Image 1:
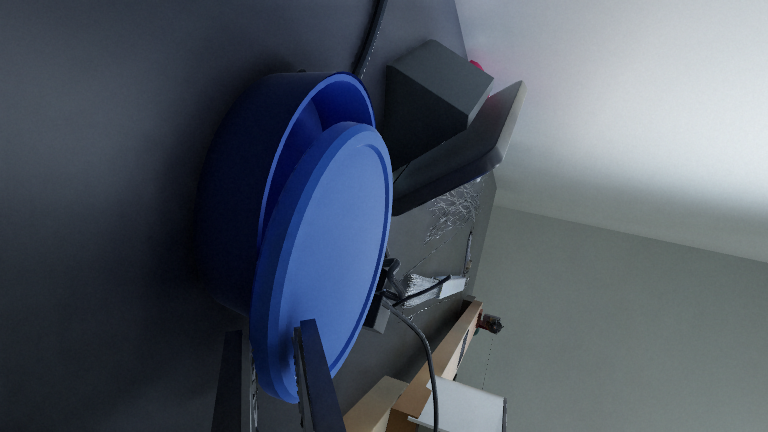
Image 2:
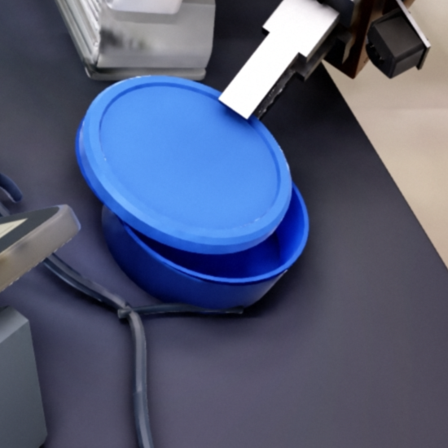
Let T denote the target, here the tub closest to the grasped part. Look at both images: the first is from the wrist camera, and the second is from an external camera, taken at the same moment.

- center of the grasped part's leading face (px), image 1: (326, 257)

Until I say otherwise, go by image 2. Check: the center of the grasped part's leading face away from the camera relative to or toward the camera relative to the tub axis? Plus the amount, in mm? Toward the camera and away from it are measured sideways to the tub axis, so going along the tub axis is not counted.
away, 11.6 mm

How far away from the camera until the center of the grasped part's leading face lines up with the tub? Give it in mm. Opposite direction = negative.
-11.6
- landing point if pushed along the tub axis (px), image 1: (323, 256)
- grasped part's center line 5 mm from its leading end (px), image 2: (189, 157)
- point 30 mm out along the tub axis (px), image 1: (410, 224)
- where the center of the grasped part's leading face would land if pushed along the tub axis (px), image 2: (185, 167)

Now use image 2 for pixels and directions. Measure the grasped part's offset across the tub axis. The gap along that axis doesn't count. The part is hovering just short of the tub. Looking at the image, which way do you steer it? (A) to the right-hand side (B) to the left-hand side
A

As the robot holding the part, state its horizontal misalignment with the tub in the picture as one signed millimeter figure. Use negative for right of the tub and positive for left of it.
+15.4 mm
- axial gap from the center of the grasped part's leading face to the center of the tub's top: 1.1 mm
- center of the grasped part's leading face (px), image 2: (186, 165)
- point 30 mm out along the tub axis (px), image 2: (233, 149)
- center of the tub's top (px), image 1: (330, 205)
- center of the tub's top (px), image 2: (210, 198)
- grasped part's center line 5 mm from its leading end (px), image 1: (338, 260)

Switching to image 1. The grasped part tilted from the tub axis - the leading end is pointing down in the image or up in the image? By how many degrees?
0°

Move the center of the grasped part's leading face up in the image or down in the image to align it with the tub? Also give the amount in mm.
up, 18.3 mm
